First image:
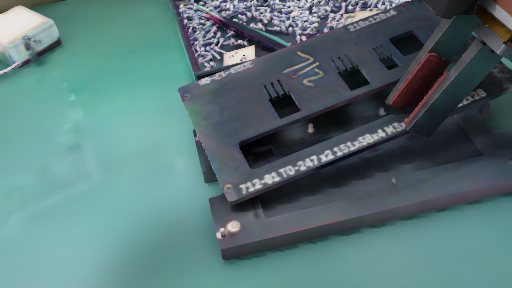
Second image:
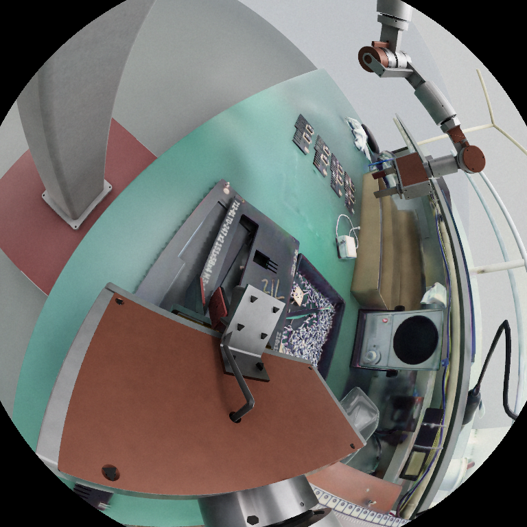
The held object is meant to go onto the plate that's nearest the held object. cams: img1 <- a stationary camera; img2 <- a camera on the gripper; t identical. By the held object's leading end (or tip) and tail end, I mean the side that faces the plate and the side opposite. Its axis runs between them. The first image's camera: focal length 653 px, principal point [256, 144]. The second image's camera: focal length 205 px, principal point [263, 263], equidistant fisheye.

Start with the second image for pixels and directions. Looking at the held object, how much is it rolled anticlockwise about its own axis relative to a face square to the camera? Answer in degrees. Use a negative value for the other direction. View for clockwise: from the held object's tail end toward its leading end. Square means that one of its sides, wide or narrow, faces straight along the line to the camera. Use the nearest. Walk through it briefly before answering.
Across its leading end, its midline runs from [223, 383] to [269, 220]
Square to the camera, that would run from [271, 375] to [229, 205]
So it's rolled about 35° clockwise
So: -35
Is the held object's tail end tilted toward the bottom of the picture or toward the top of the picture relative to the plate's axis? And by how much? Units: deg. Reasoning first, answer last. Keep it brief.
Leading end at [249, 290]
10 mm back along its center line: [254, 289]
If it were straight, that would be at [255, 290]
The difference has a component of 1.1 px toward the top of the picture
At about 0.9 px/mm, that's 1.1 / 0.9 = 1.2 mm
Its tail end leans asin(1.2 / 10) = 7° that way, so its leading end points toward the bottom of the picture
So: Up, 7 degrees
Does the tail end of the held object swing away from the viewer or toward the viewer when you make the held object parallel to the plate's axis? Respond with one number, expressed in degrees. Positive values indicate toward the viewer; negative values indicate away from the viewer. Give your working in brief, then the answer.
Leading end at [249, 290]
10 mm back along its center line: [254, 289]
If it were straight, that would be at [255, 290]
The difference has a component of 0.2 px toward the viewer
At about 0.7 px/mm, that's 0.2 / 0.7 = 0.3 mm
Its tail end leans asin(0.3 / 10) = 2° that way, so its leading end points away from the viewer
So: -2
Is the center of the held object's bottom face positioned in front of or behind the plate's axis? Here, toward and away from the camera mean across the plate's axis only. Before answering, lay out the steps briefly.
The second image: leading end at [249, 290], plate at [215, 269]
The first image: leading end at [340, 89], plate at [355, 148]
Let g be the gap along the axis, d the offset away from the second image's camera, and s the offset downward in the second image
s ≈ 28.0 mm
In the second image it looks 32.6 mm out along the axis: 0.49 g + 0.87 d - 0.11 s = 32.6
In the first image it looks 42.1 mm out along the axis: 0.75 g + 0.36 d + 0.56 s = 42.1
Solving: g = 21.3 mm, d = 29.0 mm
So: Behind
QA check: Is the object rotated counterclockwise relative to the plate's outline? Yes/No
Yes
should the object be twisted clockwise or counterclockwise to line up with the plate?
clockwise
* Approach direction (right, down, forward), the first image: [0.11, 0.75, 0.65]
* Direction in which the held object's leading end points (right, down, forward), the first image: [0.16, 0.67, 0.73]
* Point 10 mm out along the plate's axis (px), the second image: [219, 268]
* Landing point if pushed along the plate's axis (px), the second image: [238, 290]
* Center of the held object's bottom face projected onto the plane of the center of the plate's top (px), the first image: [341, 113]
